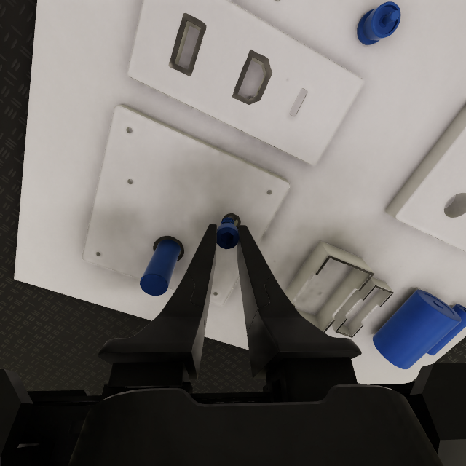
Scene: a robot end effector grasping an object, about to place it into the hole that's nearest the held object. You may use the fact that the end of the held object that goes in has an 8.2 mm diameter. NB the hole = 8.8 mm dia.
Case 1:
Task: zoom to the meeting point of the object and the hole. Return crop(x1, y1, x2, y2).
crop(190, 180, 290, 280)
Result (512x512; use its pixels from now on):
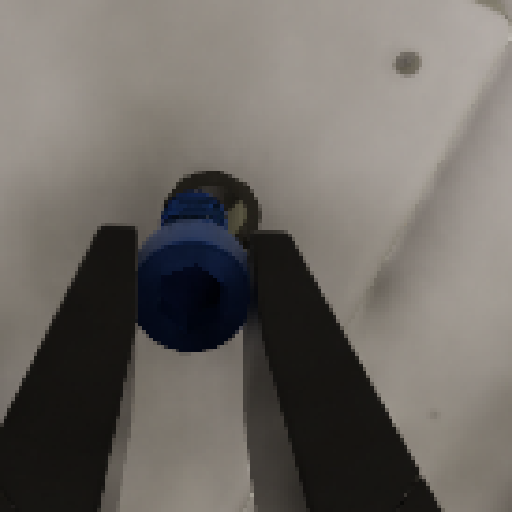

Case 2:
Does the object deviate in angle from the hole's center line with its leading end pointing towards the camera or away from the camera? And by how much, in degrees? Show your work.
Leading end at x=193, y=220
20 mm back along its center line: x=191, y=273
If it were straight, that would be at x=192, y=294
The difference has a component of 20.9 px towards the camera
At about 7.91 px/mm, that's 20.9 / 7.91 = 2.6 mm
Its back end leans asin(2.6 / 20) = 7° that way, so its leading end points away from the camera
So: 7° away

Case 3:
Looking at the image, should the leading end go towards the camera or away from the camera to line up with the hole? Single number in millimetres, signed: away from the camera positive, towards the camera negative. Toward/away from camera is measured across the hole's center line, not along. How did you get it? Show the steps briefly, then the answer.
Leading end at x=193, y=220, hole at x=211, y=216
Gap along the axis ≈ 7.6 mm
Pushed straight in, it lands at x=194, y=196
Its miss has a component of 19.8 px towards the camera
Scale that way ≈ 6.94 px/mm
Offset = 19.8 / 6.94 = 2.9 mm
So: 2.9

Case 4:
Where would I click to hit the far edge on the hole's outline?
x=211, y=246

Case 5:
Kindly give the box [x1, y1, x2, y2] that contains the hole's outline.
[178, 185, 245, 245]

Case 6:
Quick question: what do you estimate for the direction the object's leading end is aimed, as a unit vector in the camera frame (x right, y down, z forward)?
[-0.01, -0.33, 0.94]

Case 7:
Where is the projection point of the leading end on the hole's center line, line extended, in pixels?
x=212, y=240

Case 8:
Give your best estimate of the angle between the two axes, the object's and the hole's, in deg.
8
